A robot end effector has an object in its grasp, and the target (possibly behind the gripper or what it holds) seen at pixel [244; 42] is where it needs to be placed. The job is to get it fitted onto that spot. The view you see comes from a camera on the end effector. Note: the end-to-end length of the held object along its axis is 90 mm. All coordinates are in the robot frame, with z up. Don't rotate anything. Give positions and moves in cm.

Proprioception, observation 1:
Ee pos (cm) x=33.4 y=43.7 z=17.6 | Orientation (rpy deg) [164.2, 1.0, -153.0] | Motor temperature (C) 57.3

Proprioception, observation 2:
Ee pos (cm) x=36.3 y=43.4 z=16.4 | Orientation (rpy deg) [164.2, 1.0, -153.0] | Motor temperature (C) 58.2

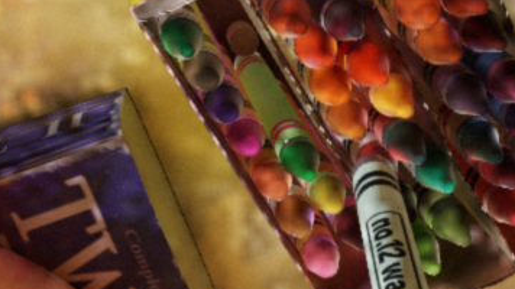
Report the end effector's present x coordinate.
36.3 cm
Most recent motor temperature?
58.2 C
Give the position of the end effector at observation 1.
x=33.4 y=43.7 z=17.6
